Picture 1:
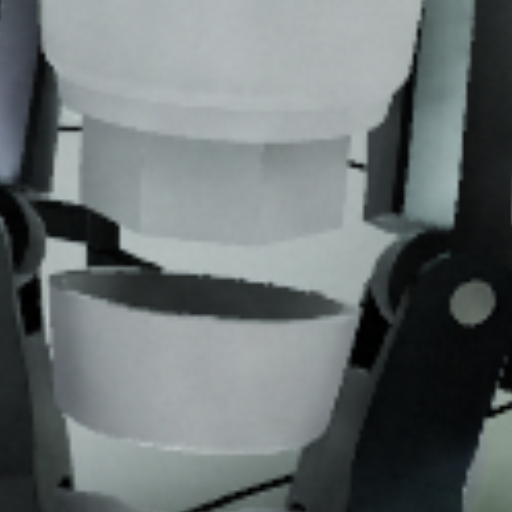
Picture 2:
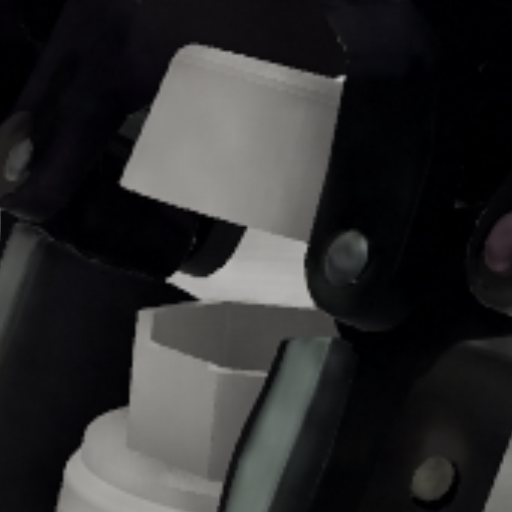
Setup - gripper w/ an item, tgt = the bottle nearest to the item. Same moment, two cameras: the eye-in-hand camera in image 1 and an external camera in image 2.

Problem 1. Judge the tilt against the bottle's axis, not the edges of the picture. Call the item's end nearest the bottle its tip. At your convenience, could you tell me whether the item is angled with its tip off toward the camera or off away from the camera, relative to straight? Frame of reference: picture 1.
Away

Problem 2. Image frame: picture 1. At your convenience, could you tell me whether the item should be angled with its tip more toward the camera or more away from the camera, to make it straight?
Toward

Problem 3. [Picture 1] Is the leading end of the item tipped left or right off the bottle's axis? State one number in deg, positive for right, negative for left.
2

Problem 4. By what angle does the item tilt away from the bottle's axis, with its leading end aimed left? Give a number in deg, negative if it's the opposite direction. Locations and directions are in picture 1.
-2

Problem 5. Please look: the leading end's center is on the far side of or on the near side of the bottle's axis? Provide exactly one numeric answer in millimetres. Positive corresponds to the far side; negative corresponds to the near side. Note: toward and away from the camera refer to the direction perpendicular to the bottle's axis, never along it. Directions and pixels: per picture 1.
-1.6

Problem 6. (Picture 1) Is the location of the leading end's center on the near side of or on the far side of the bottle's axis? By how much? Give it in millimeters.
1.6 mm to the near side
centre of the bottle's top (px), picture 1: (215, 198)
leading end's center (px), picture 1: (203, 293)
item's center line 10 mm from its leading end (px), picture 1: (194, 385)
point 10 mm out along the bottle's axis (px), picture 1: (209, 287)
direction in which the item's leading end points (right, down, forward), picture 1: [0.10, -1.00, 0.00]
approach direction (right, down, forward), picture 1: [0.06, -0.97, -0.25]
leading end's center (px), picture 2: (297, 231)
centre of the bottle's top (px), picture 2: (278, 338)
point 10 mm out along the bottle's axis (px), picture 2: (288, 234)
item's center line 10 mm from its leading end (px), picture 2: (326, 126)
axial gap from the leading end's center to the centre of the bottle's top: 10.0 mm
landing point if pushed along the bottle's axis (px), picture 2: (287, 335)
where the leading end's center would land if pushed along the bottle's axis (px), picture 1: (209, 203)

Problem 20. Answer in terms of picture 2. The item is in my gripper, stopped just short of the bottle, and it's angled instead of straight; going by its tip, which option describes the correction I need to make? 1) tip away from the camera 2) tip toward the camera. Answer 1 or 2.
1

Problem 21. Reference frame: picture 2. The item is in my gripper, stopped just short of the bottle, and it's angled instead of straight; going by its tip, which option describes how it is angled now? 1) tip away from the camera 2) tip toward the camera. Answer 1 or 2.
2

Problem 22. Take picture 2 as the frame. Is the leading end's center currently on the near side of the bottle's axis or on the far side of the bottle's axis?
far side

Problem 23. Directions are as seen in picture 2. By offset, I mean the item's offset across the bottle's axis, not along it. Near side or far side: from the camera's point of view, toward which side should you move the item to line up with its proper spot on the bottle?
Near side
